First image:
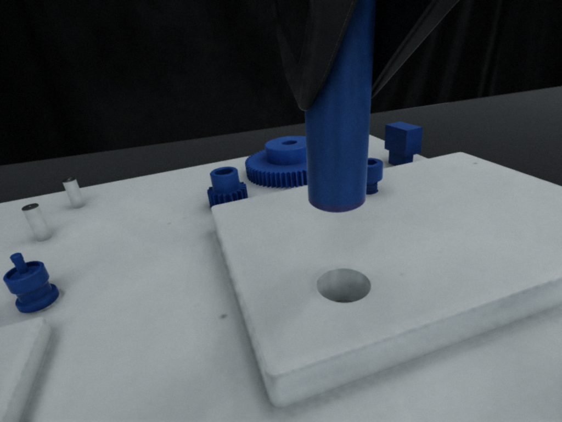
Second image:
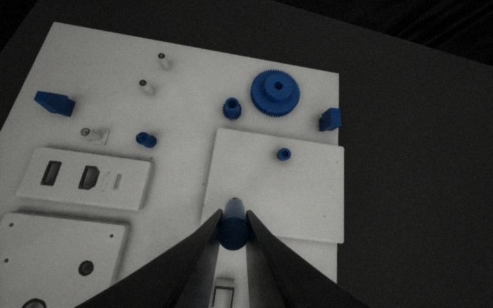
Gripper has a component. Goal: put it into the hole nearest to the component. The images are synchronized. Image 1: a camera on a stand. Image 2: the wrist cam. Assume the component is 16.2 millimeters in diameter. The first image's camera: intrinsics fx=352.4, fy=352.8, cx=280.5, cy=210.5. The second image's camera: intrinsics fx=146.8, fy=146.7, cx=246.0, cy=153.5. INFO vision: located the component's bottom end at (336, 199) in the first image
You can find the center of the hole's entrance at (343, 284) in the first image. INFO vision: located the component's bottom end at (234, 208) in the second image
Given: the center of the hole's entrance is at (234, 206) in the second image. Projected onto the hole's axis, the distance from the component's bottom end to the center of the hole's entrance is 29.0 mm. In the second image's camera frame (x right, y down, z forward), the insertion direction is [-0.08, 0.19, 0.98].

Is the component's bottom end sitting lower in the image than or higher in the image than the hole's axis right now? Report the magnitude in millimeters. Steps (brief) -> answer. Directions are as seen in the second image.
Leading end at (234, 208), hole at (234, 206)
Gap along the axis ≈ 29.0 mm
Pushed straight in, it lands at (234, 203)
Its miss has a component of 2.1 px up in the image
Scale that way ≈ 1.01 px/mm
Offset = 2.1 / 1.01 = 2.1 mm
Answer: Higher, 2.1 mm
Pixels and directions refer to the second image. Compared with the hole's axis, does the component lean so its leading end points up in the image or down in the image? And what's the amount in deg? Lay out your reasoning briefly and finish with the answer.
Leading end at (234, 208)
30 mm back along its center line: (234, 220)
If it were straight, that would be at (234, 217)
The difference has a component of 3.6 px down in the image
At about 1.67 px/mm, that's 3.6 / 1.67 = 2.2 mm
Its back end leans asin(2.2 / 30) = 4° that way, so its leading end points up in the image
Answer: Up, 4 degrees
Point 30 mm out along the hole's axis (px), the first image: (341, 198)
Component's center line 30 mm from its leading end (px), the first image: (337, 90)
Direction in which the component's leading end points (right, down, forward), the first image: [0.08, 0.86, 0.51]
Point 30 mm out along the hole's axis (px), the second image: (234, 211)
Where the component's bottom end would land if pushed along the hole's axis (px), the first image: (339, 280)
